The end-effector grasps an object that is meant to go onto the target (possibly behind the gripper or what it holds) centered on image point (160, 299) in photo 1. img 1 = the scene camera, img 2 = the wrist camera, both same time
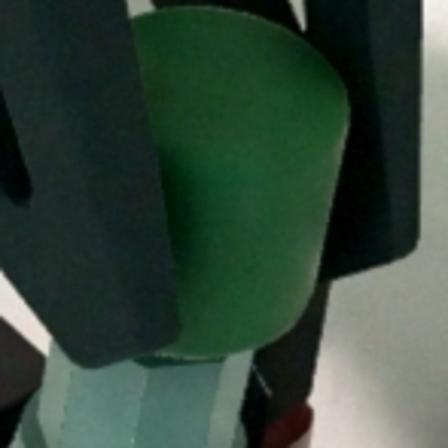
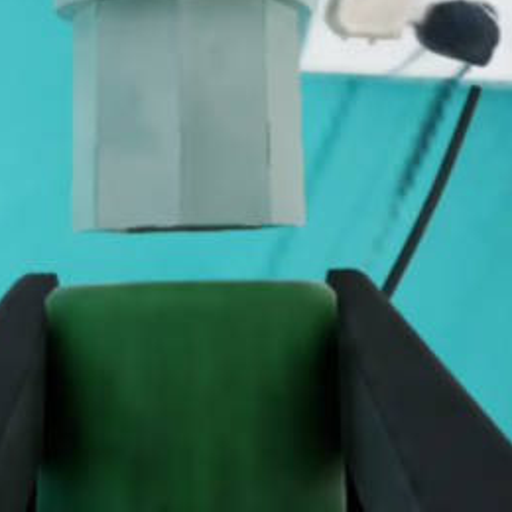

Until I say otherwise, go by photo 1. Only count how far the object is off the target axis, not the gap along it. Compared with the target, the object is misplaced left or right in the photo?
Right
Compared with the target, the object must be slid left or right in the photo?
Left
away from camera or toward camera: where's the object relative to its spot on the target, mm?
toward camera, 1 mm
